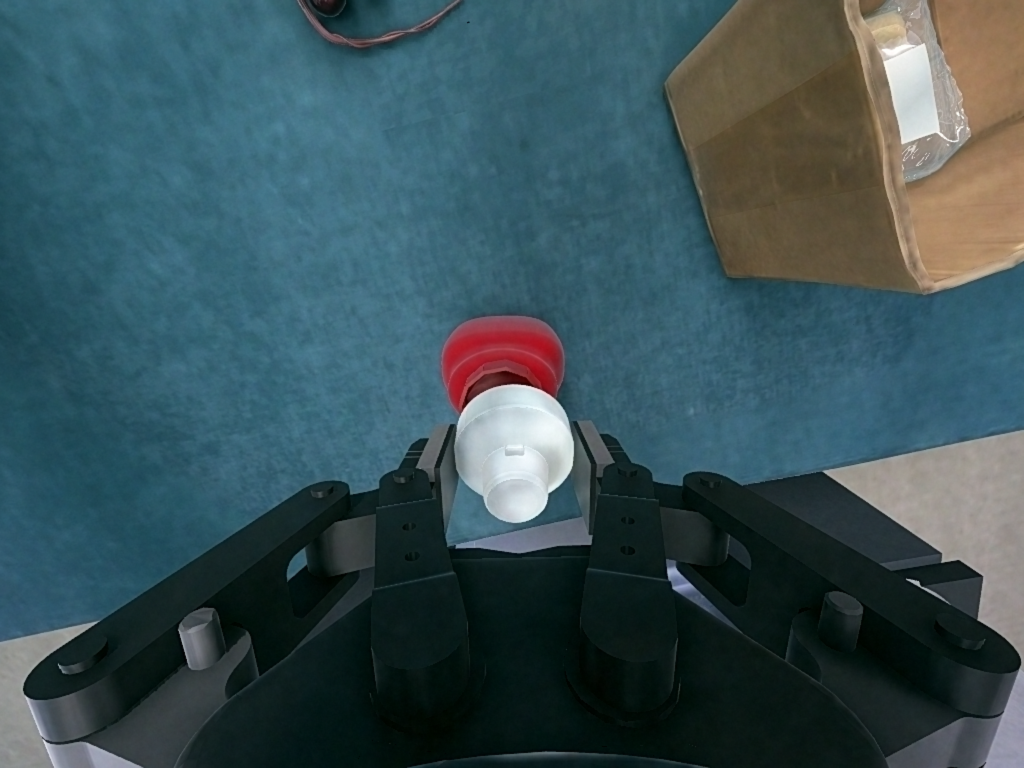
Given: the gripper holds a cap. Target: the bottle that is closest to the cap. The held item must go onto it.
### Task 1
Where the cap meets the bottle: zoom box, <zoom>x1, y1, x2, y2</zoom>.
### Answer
<zoom>380, 300, 630, 550</zoom>
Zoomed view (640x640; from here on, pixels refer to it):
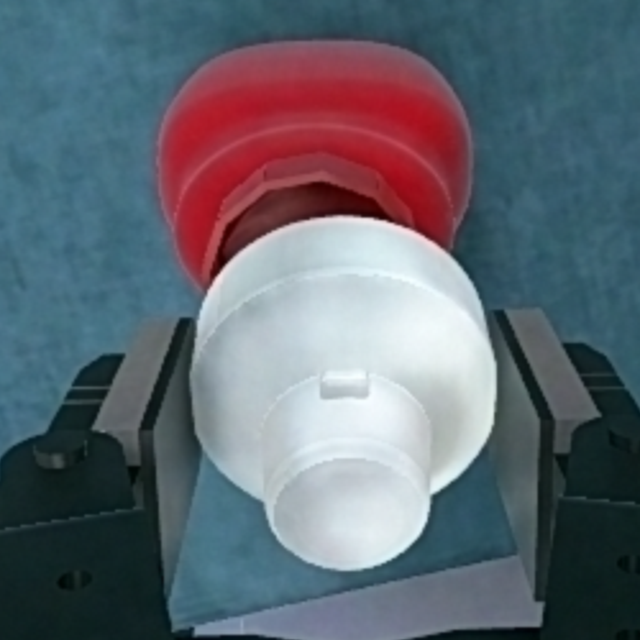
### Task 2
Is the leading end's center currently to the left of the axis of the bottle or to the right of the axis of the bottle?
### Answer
Right
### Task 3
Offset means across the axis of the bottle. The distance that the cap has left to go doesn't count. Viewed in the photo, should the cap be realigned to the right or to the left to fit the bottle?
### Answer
Left
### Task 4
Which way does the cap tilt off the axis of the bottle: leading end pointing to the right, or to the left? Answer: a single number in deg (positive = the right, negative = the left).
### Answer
-0.1
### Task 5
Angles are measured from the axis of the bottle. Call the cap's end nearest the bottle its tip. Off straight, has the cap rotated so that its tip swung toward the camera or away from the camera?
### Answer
Toward the camera
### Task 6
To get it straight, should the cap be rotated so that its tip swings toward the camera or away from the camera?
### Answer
Away from the camera
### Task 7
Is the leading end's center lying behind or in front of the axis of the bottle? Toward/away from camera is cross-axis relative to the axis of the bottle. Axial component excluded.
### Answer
Behind
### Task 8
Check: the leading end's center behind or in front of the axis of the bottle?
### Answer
Behind
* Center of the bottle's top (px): (314, 281)
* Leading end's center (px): (341, 340)
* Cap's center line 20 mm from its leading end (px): (345, 430)
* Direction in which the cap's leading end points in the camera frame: [-0.02, -0.48, 0.88]
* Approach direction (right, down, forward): [-0.02, -0.28, 0.96]
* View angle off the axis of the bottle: 19.7°
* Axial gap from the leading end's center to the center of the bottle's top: 17 mm
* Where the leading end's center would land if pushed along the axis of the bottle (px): (339, 298)
